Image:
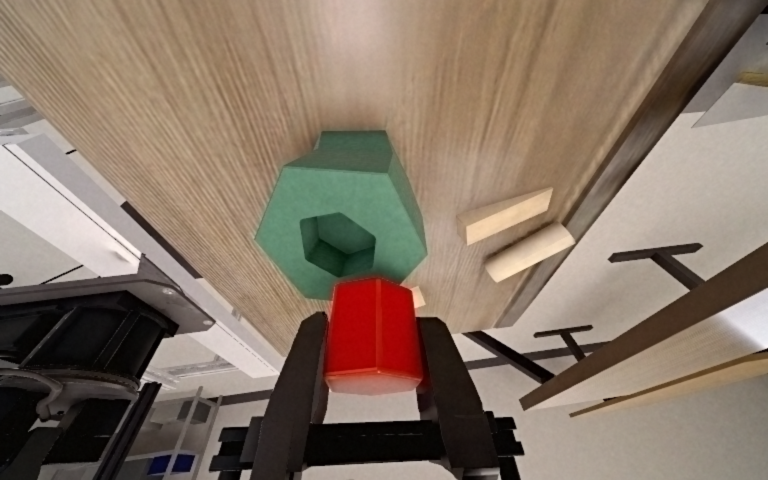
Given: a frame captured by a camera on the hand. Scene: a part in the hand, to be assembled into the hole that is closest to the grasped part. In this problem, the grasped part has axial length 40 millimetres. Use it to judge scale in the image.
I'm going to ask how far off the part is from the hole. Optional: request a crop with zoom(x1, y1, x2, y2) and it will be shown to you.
zoom(220, 140, 490, 410)
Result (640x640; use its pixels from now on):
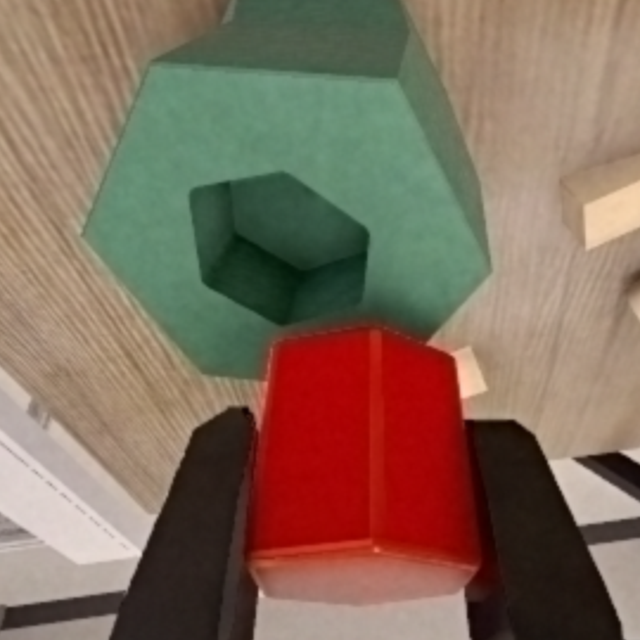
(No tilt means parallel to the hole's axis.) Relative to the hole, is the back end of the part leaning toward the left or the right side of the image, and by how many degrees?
Toward the right side, 11 degrees
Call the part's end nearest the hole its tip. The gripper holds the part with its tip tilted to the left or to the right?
The tip is tilted to the left.
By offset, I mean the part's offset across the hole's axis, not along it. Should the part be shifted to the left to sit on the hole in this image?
Yes
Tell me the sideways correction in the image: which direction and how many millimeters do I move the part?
Left, 25.4 mm
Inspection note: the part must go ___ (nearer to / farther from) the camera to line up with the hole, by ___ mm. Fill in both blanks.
Nearer to, 15.1 mm
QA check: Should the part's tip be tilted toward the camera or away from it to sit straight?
The tip should be tilted 14° away from the camera.
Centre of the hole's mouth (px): (281, 255)
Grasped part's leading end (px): (365, 373)
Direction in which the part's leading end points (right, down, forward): [-0.03, -0.73, 0.69]
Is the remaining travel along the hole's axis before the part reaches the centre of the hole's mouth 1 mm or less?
No
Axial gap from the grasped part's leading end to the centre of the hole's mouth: 12.8 mm
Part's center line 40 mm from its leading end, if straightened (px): (335, 555)
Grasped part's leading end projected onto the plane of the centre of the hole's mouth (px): (372, 335)
